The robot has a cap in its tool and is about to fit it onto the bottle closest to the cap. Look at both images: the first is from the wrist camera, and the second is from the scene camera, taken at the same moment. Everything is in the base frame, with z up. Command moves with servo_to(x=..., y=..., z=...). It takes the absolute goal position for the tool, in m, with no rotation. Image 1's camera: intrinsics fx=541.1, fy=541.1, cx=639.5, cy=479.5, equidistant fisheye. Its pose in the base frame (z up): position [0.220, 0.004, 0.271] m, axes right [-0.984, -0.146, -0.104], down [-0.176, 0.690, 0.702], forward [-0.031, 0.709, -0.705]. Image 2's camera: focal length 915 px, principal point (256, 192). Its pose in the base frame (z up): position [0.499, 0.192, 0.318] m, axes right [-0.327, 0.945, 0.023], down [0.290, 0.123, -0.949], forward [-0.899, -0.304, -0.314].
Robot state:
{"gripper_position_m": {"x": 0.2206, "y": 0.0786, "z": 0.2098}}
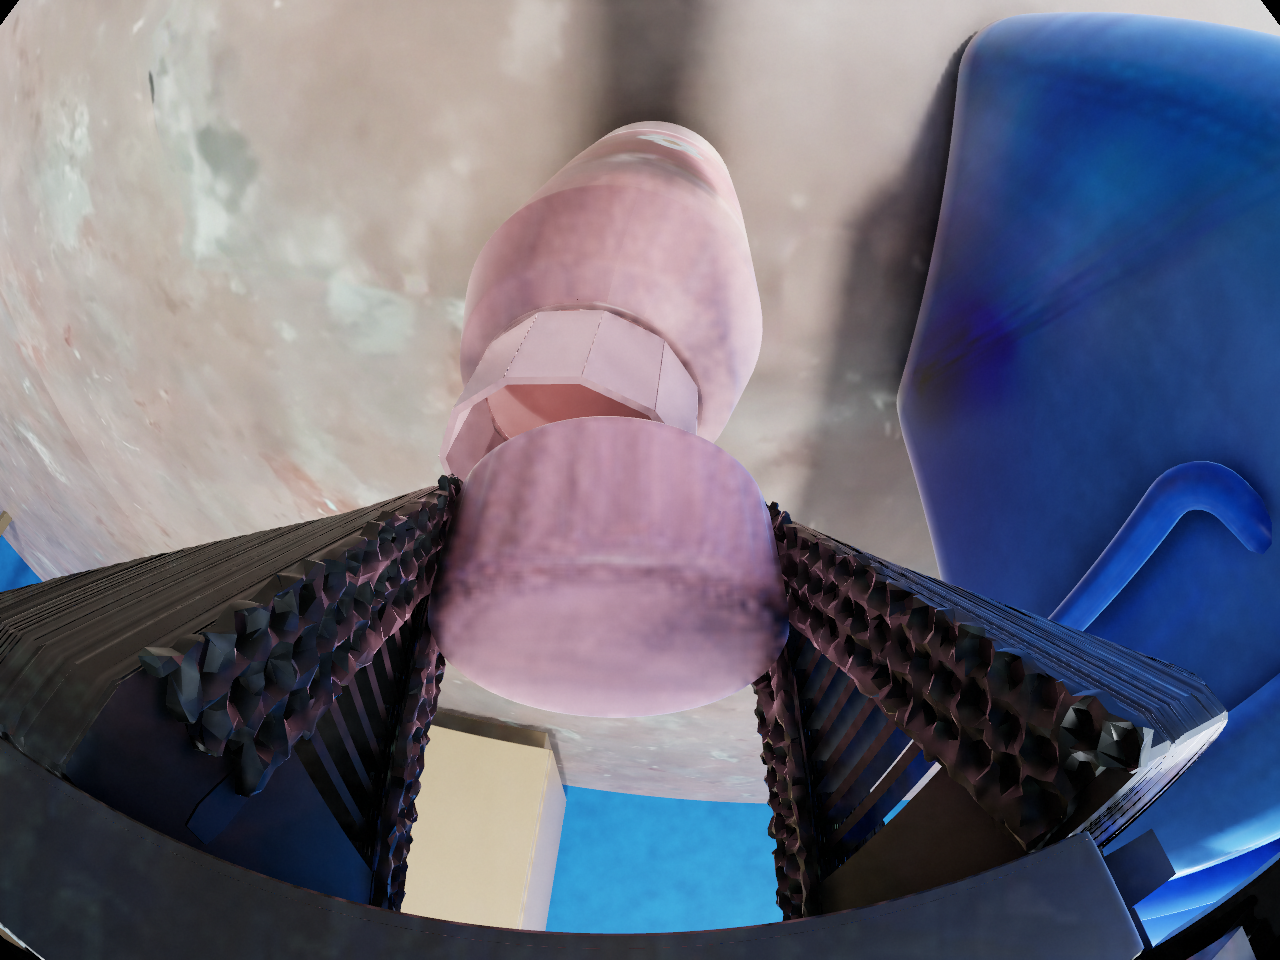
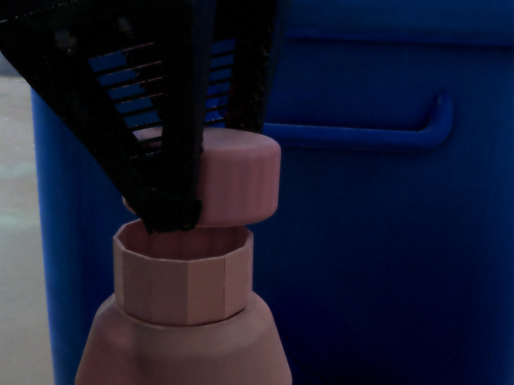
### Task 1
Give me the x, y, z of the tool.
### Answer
{"x": 0.2206, "y": 0.0786, "z": 0.2098}
